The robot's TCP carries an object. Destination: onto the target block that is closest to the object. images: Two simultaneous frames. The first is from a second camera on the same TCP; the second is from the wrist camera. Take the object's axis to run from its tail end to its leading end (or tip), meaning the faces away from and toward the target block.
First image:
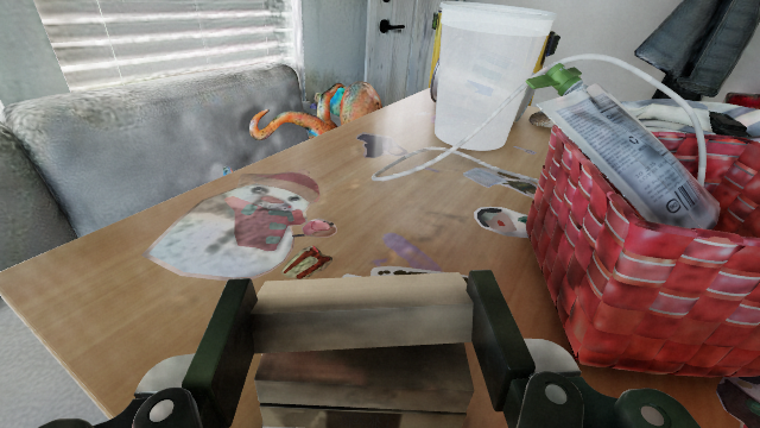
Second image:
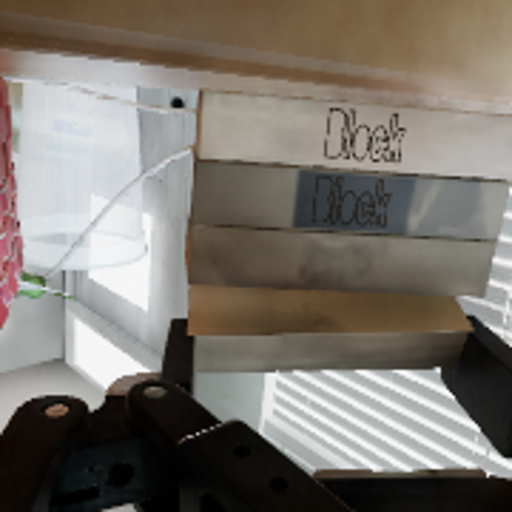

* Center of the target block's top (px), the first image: (366, 353)
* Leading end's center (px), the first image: (364, 327)
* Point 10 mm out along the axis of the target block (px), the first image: (368, 336)
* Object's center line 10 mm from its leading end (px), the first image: (363, 302)
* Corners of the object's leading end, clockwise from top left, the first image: (268, 315), (458, 305), (477, 342), (249, 355)
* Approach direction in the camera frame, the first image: [-0.07, 0.82, 0.56]
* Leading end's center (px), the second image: (324, 302)
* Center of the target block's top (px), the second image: (327, 276)
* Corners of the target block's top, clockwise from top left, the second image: (183, 256), (441, 268), (487, 299), (186, 285)
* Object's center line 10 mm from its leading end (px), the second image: (320, 328)
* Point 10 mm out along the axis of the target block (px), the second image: (323, 311)
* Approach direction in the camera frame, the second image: [0.08, -0.96, -0.27]
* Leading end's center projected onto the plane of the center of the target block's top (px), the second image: (328, 271)
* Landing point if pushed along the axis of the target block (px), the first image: (363, 343)
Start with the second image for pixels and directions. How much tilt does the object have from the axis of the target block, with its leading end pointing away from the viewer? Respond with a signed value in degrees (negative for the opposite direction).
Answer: -21
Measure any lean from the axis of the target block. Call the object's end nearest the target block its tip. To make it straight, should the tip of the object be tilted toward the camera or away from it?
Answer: The tip should be tilted 21° away from the camera.
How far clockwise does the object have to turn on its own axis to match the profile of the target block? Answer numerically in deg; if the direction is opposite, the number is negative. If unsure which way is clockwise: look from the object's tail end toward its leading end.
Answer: +3
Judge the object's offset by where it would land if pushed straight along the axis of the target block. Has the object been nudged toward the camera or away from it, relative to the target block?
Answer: Away from it
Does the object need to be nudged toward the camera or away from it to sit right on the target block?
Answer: Toward it
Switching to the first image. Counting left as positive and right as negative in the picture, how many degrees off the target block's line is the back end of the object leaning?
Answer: 6°
